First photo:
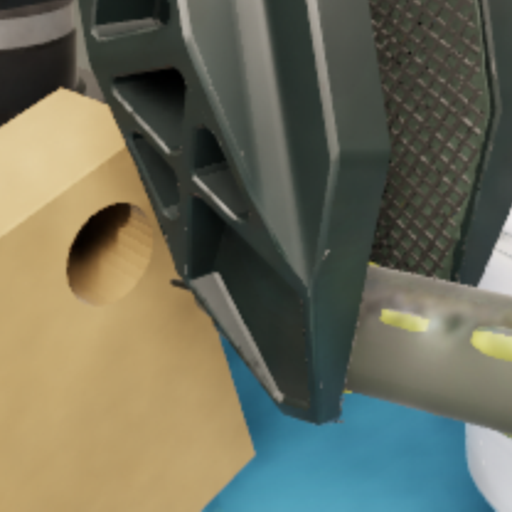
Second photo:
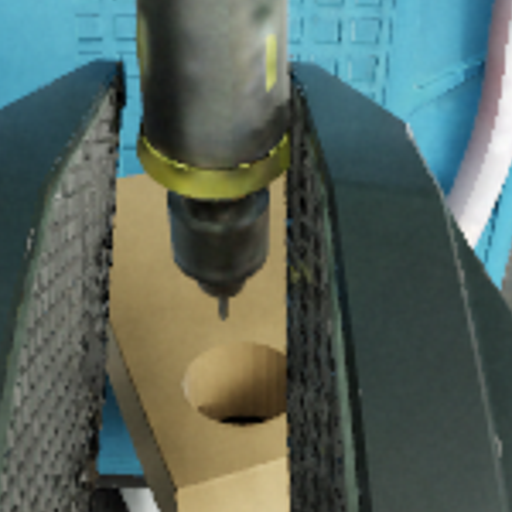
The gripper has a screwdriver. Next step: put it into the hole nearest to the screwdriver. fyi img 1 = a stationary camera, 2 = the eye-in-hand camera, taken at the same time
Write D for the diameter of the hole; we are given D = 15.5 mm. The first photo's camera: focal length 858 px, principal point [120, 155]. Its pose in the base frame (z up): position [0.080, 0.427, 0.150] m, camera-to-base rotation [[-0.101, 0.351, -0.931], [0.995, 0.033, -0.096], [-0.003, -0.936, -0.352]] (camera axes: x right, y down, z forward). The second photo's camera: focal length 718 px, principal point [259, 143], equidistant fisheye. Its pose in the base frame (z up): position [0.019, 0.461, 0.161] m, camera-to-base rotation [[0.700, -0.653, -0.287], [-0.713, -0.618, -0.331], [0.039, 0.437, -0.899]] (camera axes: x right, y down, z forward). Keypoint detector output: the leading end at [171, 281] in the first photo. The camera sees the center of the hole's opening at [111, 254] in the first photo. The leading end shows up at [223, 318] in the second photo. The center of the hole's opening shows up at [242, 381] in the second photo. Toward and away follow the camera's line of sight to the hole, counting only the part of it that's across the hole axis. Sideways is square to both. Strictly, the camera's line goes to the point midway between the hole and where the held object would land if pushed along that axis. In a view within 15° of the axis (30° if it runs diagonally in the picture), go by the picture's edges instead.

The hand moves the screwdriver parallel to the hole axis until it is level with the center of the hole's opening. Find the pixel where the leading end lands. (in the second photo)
[225, 378]
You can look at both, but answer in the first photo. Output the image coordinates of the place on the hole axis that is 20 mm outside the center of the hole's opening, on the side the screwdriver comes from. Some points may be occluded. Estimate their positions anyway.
[210, 312]
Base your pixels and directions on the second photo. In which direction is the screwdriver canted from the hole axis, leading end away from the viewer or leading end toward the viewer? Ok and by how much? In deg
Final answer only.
away, 14 deg
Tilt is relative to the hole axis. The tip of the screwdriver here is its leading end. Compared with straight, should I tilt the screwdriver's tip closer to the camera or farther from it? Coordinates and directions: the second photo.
Closer to the camera.
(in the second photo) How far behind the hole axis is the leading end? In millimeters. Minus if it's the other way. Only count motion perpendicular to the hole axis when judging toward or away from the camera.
1
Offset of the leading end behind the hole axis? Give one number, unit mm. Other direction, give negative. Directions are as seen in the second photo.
1
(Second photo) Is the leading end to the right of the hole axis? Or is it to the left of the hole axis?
left
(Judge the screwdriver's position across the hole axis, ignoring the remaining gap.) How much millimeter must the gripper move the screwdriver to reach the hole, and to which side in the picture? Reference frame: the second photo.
2 mm to the right
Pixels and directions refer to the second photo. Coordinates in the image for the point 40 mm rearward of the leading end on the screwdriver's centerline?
[212, 30]
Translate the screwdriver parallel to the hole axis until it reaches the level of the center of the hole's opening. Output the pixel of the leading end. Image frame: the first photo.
[123, 253]
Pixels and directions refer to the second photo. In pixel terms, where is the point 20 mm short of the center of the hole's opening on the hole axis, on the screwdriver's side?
[241, 256]
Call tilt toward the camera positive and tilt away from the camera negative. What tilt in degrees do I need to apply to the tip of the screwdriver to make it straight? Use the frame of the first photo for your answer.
+9°
